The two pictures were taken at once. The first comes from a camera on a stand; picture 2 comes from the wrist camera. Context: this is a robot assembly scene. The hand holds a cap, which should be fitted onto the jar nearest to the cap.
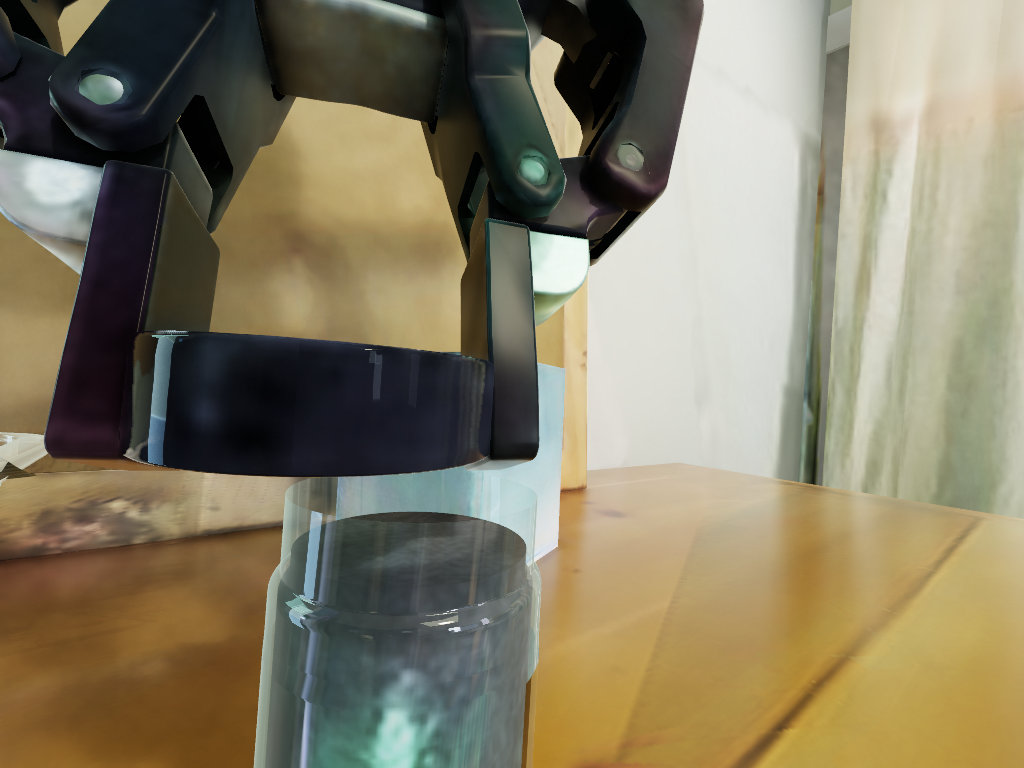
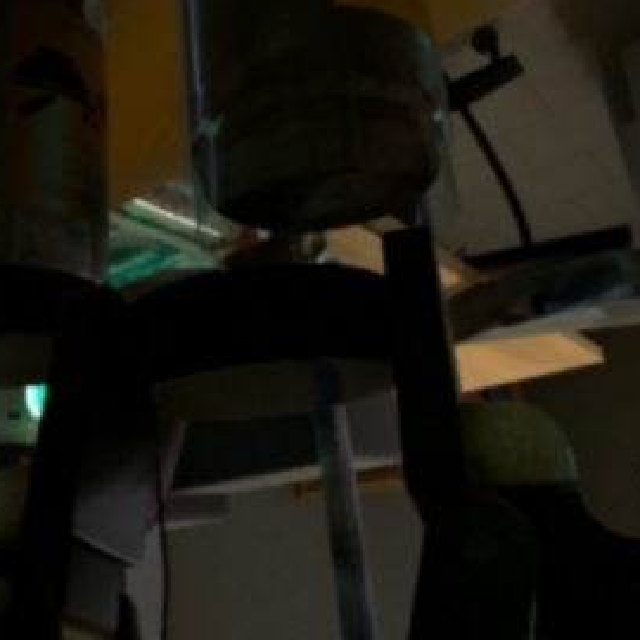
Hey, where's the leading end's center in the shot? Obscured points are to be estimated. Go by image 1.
[329, 445]
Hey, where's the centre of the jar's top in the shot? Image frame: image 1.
[415, 540]
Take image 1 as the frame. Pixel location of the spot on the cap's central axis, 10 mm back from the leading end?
[334, 373]
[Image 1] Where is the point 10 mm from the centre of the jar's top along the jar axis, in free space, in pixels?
[419, 479]
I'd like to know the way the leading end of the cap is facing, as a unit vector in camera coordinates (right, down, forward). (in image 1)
[-0.06, 1.00, -0.01]
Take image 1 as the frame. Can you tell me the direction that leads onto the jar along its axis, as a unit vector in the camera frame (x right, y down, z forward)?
[-0.06, 1.00, -0.03]
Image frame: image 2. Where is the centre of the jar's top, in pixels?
[322, 183]
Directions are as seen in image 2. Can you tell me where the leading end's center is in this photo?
[264, 312]
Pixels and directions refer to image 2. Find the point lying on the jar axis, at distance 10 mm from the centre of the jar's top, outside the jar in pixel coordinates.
[330, 242]
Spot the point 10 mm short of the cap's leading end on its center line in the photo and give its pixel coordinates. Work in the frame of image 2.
[270, 374]
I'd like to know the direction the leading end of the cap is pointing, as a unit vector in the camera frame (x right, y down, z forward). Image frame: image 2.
[-0.11, -0.93, 0.35]
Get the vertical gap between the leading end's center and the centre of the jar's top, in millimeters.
16.1
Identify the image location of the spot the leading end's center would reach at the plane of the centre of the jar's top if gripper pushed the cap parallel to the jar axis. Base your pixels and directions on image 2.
[255, 221]
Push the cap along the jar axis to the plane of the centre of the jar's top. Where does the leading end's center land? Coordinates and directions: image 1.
[321, 562]
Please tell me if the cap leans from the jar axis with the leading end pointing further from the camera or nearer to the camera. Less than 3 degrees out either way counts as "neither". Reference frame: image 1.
neither
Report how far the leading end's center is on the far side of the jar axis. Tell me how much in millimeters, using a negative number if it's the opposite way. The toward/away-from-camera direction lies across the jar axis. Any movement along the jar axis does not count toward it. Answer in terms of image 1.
-8.4
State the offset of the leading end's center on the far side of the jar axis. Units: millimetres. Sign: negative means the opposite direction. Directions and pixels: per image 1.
-8.4
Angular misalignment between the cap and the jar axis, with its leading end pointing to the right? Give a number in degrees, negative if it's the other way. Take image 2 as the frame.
-0.1
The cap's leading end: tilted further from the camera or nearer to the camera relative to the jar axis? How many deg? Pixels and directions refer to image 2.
1.0 degrees nearer
